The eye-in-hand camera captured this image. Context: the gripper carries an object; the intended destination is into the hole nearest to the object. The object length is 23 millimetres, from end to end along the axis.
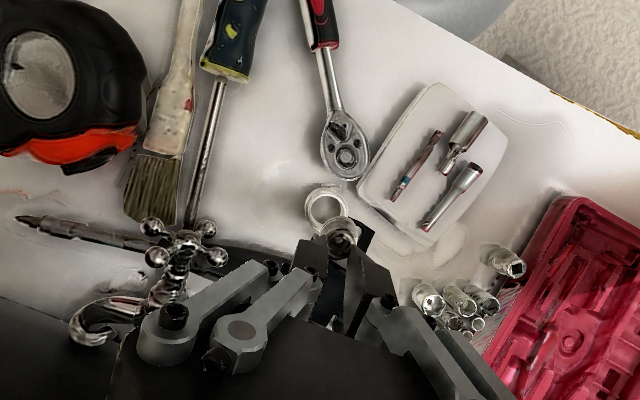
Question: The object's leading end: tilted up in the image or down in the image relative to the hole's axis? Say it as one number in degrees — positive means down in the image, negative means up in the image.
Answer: -2
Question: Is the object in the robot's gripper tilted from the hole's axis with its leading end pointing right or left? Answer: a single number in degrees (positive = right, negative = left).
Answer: 5
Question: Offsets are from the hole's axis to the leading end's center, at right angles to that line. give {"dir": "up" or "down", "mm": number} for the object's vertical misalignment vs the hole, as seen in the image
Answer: {"dir": "down", "mm": 7.4}
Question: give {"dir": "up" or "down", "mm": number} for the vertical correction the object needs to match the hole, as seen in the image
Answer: {"dir": "up", "mm": 7.4}
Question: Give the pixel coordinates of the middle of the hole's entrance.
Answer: (327, 213)
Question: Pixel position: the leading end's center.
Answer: (337, 232)
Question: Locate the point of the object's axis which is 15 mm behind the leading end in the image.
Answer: (339, 238)
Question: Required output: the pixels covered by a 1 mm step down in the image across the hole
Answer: 1.6
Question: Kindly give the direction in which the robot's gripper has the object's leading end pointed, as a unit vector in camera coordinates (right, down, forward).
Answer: [0.00, -0.13, 0.99]
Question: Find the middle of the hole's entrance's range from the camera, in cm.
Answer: 22.7 cm
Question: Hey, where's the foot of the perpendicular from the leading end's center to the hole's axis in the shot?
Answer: (331, 219)
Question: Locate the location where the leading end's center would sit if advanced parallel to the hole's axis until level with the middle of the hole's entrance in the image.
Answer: (332, 224)
